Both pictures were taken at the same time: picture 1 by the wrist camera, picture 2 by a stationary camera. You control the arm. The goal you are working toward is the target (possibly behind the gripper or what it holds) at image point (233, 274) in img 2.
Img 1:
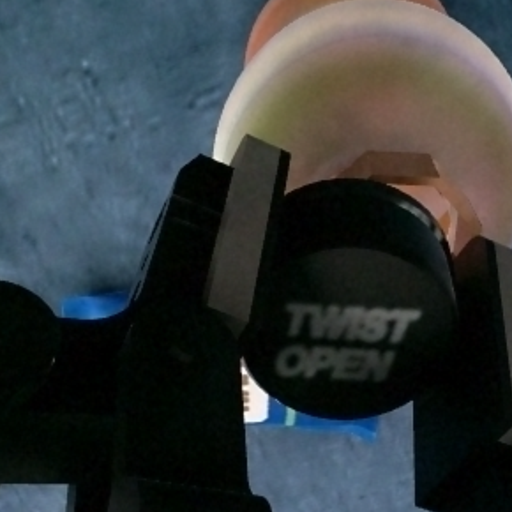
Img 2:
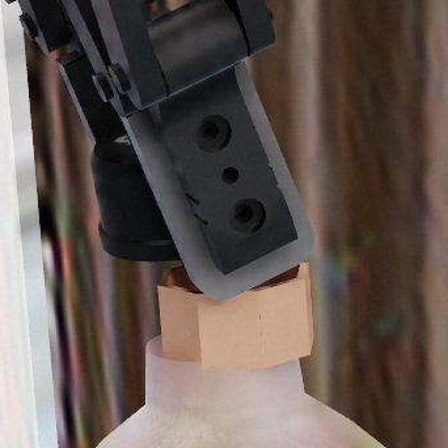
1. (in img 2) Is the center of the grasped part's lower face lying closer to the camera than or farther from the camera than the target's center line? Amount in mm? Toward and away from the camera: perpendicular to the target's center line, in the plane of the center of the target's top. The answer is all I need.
farther, 6.3 mm

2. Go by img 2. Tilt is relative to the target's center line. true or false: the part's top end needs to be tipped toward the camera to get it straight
false

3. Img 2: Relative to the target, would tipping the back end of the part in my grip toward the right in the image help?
Yes

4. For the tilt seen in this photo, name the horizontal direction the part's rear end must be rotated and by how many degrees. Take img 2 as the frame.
Right, 6.4°
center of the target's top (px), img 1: [398, 253]
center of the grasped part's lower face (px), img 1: [344, 275]
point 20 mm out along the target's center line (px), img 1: [412, 306]
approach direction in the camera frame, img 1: [-0.02, -0.42, 0.91]
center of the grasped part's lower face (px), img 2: [193, 226]
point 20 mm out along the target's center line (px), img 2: [225, 162]
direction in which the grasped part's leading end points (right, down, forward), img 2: [0.19, 0.93, 0.31]
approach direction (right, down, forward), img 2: [0.07, 0.97, 0.21]
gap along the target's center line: 7.5 mm
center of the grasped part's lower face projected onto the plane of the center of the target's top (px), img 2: [196, 267]
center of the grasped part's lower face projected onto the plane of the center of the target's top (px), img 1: [342, 256]
